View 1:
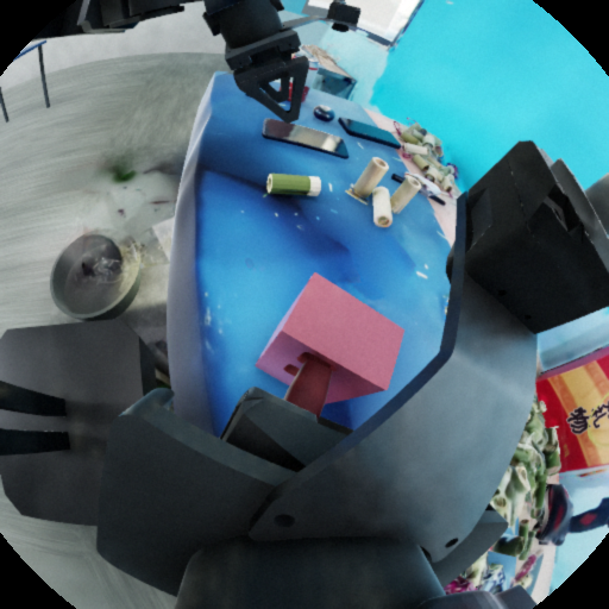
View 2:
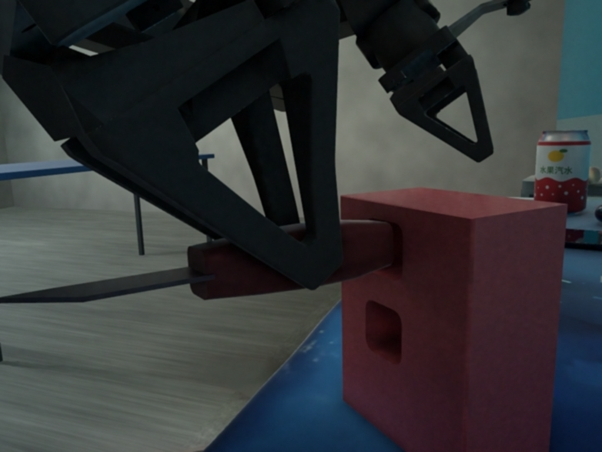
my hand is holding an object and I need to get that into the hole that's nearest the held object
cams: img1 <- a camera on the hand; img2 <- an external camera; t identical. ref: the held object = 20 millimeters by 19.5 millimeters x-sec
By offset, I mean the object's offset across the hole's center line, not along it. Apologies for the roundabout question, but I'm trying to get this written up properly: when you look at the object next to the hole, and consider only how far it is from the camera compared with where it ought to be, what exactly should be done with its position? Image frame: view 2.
Move it farther from the camera
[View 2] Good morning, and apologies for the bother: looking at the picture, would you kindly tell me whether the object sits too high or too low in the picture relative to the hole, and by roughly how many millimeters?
Too high, by 2.5 mm
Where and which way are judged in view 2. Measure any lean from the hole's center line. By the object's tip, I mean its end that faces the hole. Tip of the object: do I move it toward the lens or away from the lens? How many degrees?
Toward the lens, 3°
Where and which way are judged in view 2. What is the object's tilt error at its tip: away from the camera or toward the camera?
The tip is off by 3° away from the camera.
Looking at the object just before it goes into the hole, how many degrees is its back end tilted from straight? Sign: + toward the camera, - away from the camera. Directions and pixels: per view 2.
+3°
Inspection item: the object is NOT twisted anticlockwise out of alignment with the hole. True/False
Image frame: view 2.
False
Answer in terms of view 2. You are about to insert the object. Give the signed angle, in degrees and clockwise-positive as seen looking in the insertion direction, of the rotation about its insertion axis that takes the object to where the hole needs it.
+4°
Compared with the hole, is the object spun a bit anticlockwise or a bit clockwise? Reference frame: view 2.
anticlockwise
